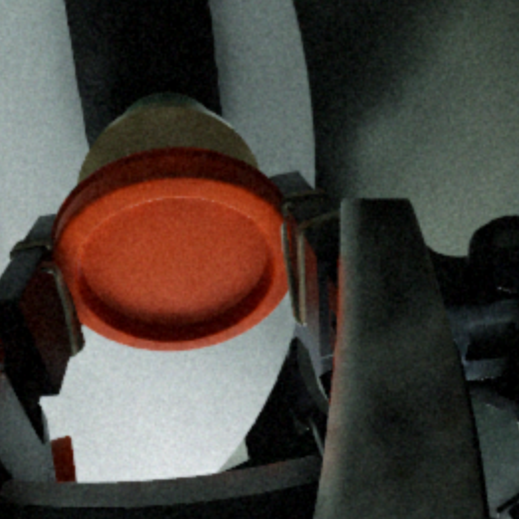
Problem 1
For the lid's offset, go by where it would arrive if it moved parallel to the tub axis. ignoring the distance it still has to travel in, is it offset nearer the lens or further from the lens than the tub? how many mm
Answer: further from the lens, 4.2 mm
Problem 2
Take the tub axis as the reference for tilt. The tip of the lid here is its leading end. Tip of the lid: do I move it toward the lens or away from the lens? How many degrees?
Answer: Away from the lens, 12°
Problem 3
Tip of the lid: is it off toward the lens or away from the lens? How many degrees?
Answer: Toward the lens, 12°
